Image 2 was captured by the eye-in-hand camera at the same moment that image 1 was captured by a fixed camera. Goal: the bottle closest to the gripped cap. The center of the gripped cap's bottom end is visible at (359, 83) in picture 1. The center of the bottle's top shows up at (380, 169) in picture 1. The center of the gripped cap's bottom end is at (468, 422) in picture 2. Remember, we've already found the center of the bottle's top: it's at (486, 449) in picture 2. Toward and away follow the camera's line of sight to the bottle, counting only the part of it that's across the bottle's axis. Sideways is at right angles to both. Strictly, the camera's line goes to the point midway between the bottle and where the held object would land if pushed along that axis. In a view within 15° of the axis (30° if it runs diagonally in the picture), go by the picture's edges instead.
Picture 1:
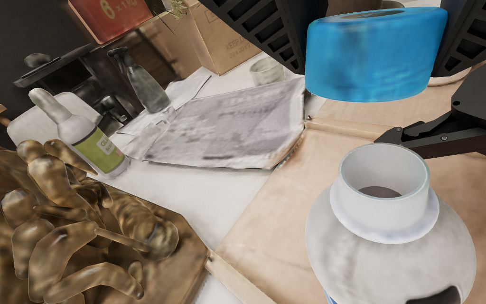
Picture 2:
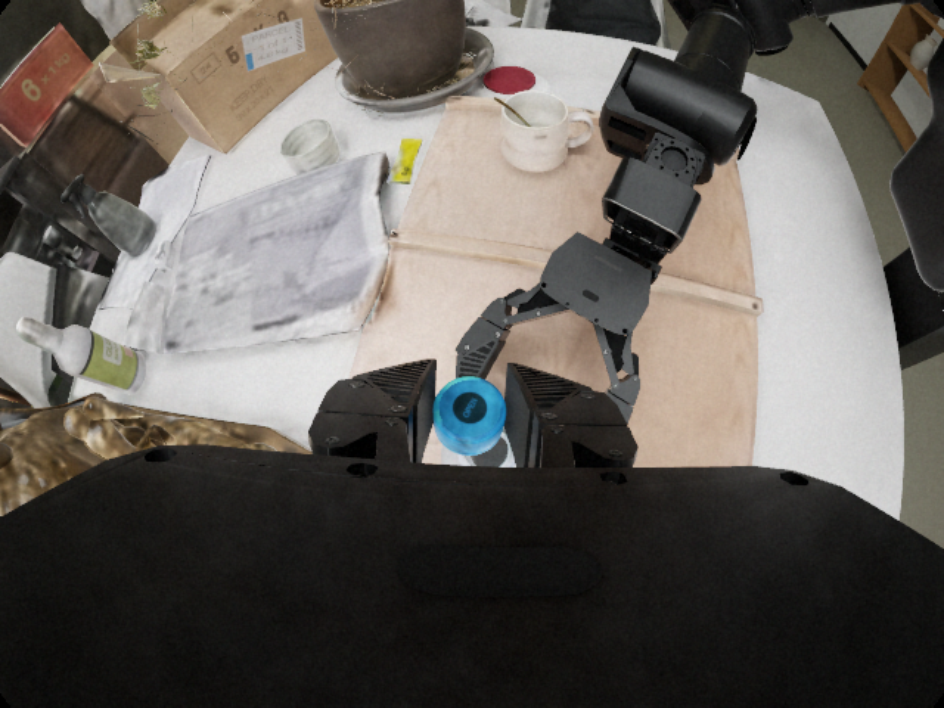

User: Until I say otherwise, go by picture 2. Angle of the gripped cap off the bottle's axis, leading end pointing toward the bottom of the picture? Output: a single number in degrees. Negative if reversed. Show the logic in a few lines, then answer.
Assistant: Leading end at (468, 422)
10 mm back along its center line: (469, 414)
If it were straight, that would be at (466, 419)
The difference has a component of 5.7 px toward the top of the picture
At about 2.34 px/mm, that's 5.7 / 2.34 = 2.4 mm
Its back end leans asin(2.4 / 10) = 14° that way, so its leading end points toward the bottom of the picture
Final answer: 14

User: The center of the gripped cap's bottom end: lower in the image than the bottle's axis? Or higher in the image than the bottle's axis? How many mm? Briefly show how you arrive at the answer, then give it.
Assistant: Leading end at (468, 422), bottle at (486, 449)
Gap along the axis ≈ 25.6 mm
Pushed straight on, it lands at (473, 429)
Its miss has a component of 19.9 px toward the top of the picture
Scale that way ≈ 1.96 px/mm
Offset = 19.9 / 1.96 = 10.2 mm
Final answer: higher, 10.2 mm

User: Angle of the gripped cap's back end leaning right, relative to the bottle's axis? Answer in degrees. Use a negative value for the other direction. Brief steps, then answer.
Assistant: Leading end at (468, 422)
10 mm back along its center line: (469, 414)
If it were straight, that would be at (466, 419)
The difference has a component of 3.2 px right
At about 2.36 px/mm, that's 3.2 / 2.36 = 1.4 mm
Its back end leans asin(1.4 / 10) = 8° that way, so its leading end points left
Final answer: 8
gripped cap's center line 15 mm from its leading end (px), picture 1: (369, 23)
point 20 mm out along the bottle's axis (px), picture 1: (382, 120)
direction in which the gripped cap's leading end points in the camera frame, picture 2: [-0.04, 0.52, 0.85]
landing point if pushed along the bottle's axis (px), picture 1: (361, 146)

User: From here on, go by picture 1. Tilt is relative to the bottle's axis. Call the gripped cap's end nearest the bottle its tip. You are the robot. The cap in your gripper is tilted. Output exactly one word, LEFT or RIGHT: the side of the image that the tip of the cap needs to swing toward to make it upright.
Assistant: RIGHT

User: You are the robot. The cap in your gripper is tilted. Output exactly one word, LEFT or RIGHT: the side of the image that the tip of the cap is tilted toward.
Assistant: LEFT

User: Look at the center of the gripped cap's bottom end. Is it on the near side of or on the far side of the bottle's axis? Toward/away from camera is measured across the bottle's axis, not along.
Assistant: far side
